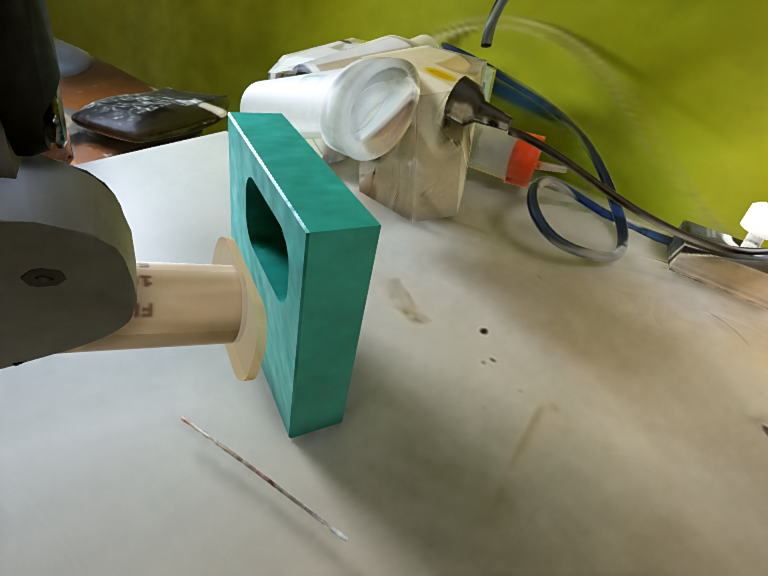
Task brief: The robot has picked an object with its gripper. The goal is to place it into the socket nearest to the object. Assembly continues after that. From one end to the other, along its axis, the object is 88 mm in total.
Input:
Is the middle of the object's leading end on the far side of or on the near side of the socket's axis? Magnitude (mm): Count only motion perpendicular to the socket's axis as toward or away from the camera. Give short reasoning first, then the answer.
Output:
Leading end at (239, 304), socket at (264, 237)
Gap along the axis ≈ 12.7 mm
Pushed straight in, it lands at (290, 295)
Its miss has a component of 17.2 px to the near side
Scale that way ≈ 0.99 px/mm
Offset = 17.2 / 0.99 = 17.4 mm
Final answer: Near side, 17.4 mm
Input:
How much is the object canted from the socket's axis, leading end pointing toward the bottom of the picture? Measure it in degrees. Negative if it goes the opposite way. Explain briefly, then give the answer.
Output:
Leading end at (239, 304)
10 mm back along its center line: (194, 304)
If it were straight, that would be at (194, 311)
The difference has a component of 7.3 px toward the top of the picture
At about 4.41 px/mm, that's 7.3 / 4.41 = 1.7 mm
Its tail end leans asin(1.7 / 10) = 10° that way, so its leading end points toward the bottom of the picture
Final answer: 10
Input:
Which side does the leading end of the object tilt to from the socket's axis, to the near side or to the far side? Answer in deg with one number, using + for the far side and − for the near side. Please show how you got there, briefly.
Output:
Leading end at (239, 304)
10 mm back along its center line: (194, 304)
If it were straight, that would be at (194, 311)
The difference has a component of 0.6 px to the near side
At about 0.49 px/mm, that's 0.6 / 0.49 = 1.2 mm
Its tail end leans asin(1.2 / 10) = 7° that way, so its leading end points to the far side
Final answer: 7
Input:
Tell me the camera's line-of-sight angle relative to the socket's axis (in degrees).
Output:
76°
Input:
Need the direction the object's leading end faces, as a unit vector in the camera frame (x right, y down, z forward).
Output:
[0.82, 0.01, 0.58]
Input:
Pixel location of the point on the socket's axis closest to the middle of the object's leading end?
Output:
(217, 242)
